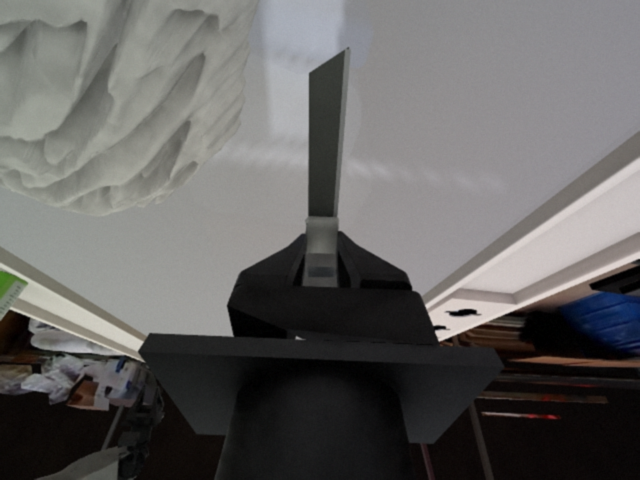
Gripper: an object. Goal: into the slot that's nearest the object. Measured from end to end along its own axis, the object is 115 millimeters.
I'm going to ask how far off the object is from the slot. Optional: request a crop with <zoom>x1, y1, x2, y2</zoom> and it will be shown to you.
<zoom>210, 150, 420, 360</zoom>
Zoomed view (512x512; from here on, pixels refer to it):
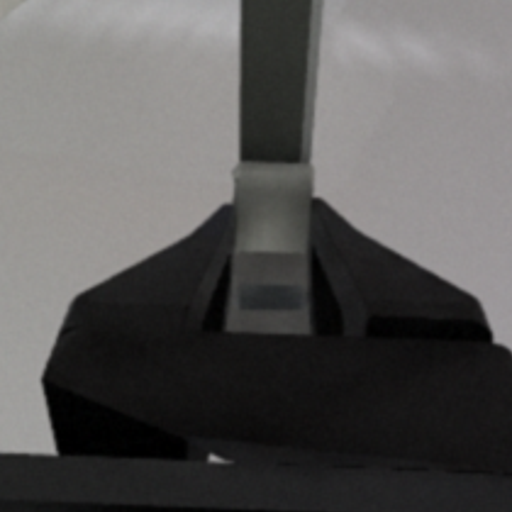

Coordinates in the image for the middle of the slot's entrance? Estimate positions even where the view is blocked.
(270, 297)

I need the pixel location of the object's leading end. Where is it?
(271, 250)

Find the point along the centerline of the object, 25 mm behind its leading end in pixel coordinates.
(274, 175)

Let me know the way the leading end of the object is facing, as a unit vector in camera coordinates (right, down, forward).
[-0.03, 0.82, 0.57]

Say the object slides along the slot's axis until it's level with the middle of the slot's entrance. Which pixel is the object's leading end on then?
(268, 298)

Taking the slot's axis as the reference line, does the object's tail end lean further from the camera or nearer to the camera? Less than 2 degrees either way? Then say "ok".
Further

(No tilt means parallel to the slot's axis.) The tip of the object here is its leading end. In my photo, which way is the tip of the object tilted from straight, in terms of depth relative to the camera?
Toward the camera

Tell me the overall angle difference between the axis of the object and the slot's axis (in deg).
20
